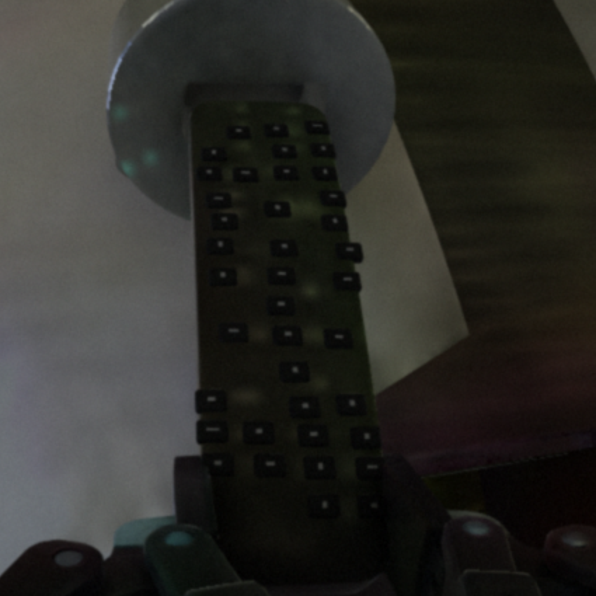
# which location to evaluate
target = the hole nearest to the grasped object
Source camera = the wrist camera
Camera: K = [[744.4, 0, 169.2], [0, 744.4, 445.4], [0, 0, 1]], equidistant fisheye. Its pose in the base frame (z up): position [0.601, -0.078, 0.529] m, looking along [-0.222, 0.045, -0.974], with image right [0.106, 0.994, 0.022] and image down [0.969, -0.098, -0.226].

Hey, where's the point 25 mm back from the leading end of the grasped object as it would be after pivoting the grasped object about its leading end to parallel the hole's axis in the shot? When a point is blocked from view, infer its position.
(267, 160)
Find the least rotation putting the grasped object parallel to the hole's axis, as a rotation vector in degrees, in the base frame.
[-2, -15, 2]
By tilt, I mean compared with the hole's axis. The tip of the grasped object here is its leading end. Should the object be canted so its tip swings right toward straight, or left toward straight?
Left
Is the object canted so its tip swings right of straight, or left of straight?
Right
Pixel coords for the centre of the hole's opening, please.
(254, 114)
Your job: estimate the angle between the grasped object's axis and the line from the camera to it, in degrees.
43°
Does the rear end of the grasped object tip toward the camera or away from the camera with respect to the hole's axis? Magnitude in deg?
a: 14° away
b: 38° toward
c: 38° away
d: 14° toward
a
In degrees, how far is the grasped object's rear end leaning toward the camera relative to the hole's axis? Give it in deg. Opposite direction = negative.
-14
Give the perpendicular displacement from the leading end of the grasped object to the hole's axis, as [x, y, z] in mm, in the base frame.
[0.0, 0.5, 0.1]
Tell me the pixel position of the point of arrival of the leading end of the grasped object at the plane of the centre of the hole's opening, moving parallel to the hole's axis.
(253, 115)
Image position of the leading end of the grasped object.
(254, 120)
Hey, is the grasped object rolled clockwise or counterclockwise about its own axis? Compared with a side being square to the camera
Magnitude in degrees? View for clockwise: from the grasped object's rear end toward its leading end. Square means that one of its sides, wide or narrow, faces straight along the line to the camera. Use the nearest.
clockwise, 10°
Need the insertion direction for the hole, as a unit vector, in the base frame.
[-0.91, 0.05, -0.42]
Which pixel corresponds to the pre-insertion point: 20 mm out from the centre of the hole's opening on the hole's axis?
(264, 145)
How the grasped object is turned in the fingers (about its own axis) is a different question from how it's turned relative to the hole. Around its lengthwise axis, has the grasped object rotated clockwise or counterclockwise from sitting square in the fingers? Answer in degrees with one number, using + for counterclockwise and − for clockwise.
+1
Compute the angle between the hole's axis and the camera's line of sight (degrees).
28°
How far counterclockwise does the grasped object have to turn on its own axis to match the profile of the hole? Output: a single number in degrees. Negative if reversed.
-1
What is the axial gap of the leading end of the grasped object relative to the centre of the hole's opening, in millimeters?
4 mm
